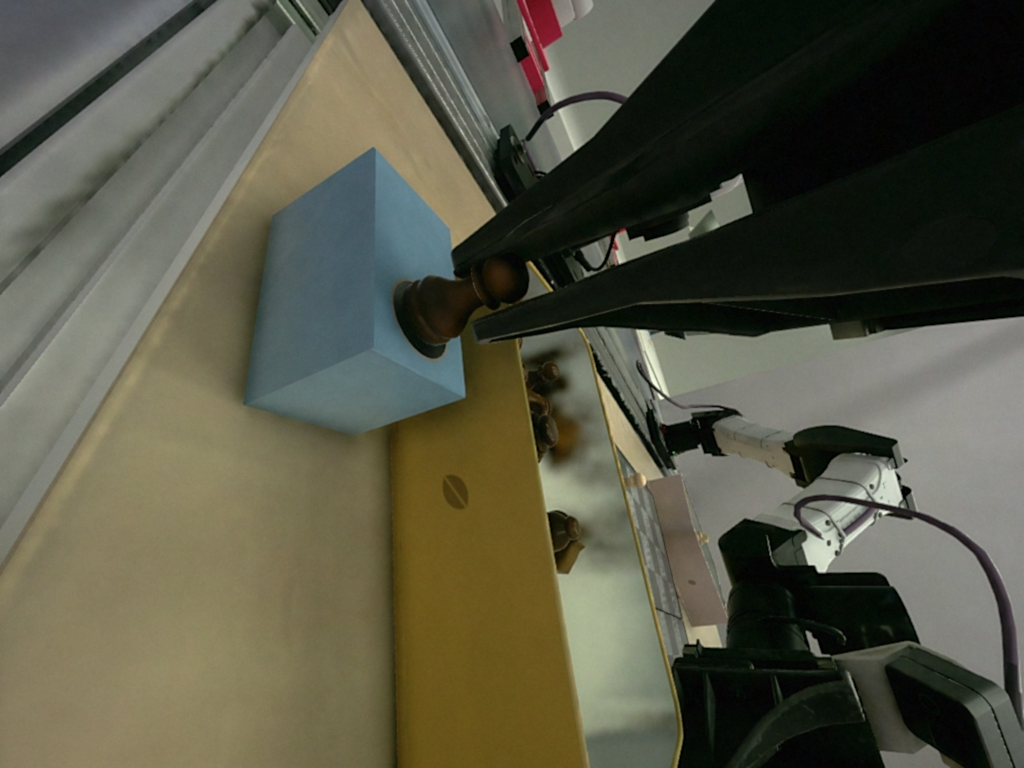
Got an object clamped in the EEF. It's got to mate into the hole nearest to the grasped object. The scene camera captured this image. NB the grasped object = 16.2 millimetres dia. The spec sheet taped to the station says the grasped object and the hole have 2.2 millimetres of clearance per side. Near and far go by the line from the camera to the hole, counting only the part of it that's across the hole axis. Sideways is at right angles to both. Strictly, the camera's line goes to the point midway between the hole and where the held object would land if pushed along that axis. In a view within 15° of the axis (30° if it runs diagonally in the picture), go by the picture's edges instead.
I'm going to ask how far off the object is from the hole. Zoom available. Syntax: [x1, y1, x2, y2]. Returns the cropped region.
[340, 180, 560, 400]
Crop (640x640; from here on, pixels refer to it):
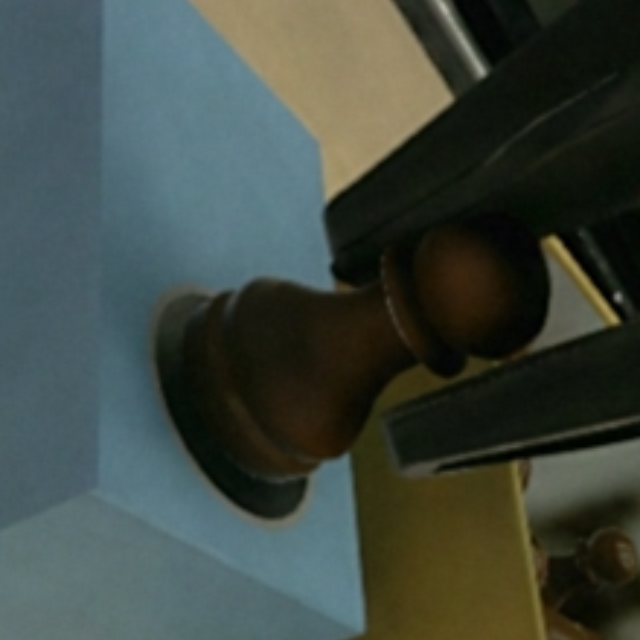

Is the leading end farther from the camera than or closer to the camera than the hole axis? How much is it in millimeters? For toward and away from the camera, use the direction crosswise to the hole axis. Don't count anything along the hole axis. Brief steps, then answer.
Leading end at [238, 397], hole at [238, 407]
Gap along the axis ≈ 1.7 mm
Pushed straight in, it lands at [222, 404]
Its miss has a component of 13.9 px closer to the camera
Scale that way ≈ 5.99 px/mm
Offset = 13.9 / 5.99 = 2.3 mm
Answer: 2.3 mm closer

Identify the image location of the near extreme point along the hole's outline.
[178, 434]

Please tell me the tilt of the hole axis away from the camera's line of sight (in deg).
60

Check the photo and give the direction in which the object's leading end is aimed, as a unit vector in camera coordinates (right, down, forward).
[-0.88, 0.31, 0.37]

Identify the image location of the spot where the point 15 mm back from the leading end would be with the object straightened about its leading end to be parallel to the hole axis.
[390, 329]
